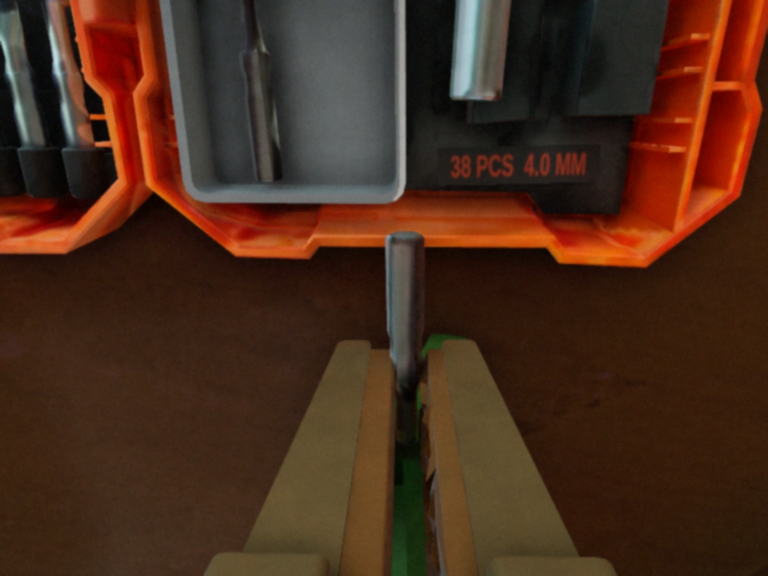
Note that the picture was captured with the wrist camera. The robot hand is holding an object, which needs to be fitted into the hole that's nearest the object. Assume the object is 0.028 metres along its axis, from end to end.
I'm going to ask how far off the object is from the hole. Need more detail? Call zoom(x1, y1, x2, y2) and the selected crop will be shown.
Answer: zoom(270, 230, 590, 550)
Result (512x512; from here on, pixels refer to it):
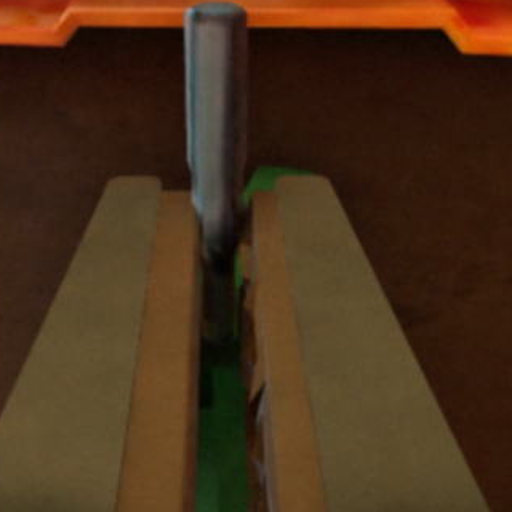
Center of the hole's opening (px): [193, 385]
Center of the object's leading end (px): [219, 337]
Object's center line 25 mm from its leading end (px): [216, 47]
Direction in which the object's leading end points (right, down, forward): [0.02, 0.94, 0.33]
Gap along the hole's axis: 2 mm
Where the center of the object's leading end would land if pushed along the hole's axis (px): [219, 360]
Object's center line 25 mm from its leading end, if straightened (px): [212, 48]
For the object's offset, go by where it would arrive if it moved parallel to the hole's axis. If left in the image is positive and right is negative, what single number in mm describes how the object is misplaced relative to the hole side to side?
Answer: -2 mm
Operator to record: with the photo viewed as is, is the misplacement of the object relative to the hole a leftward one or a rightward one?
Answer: Rightward
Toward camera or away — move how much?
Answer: 3 mm toward the camera.
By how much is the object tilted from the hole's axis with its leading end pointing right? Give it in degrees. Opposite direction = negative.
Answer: -1
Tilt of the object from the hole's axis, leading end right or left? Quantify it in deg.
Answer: Left, 1°
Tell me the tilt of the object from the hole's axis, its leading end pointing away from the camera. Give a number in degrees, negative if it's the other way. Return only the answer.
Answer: 0
